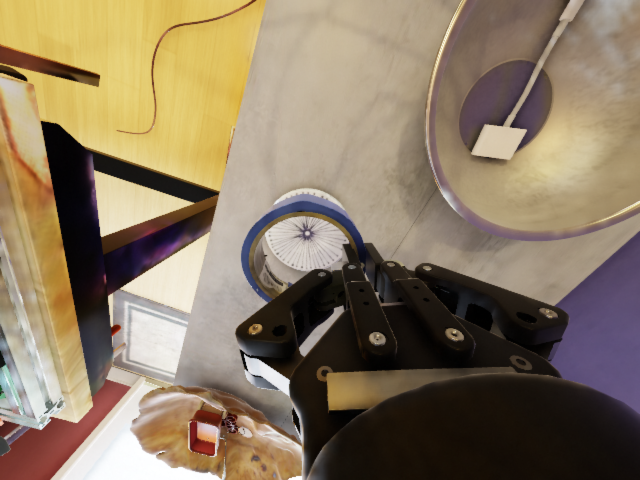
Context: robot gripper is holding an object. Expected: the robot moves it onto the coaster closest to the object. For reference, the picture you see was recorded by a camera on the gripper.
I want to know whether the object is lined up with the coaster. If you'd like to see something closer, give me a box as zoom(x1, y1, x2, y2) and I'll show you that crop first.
zoom(200, 120, 420, 340)
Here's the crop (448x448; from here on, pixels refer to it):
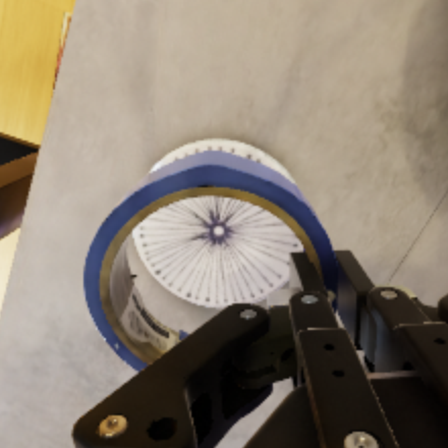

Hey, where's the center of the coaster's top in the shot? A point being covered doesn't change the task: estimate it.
x=218, y=231

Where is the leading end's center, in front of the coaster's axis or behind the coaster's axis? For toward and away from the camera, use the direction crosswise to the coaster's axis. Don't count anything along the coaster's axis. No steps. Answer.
in front

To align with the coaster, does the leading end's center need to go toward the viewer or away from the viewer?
away

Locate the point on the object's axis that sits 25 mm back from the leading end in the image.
x=213, y=292

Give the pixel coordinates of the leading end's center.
x=215, y=263

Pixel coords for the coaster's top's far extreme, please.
x=194, y=304

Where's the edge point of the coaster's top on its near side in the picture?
x=247, y=146

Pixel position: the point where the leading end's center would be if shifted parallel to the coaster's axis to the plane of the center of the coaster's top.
x=231, y=213

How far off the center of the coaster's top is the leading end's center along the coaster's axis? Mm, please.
Unclear at this size: probably 50 to 76 mm. A closer look would help.

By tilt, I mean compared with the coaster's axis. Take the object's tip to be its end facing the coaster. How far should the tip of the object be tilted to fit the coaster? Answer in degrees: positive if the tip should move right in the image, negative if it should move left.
+6°

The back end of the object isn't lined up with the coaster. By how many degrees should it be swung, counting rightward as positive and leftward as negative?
-6°
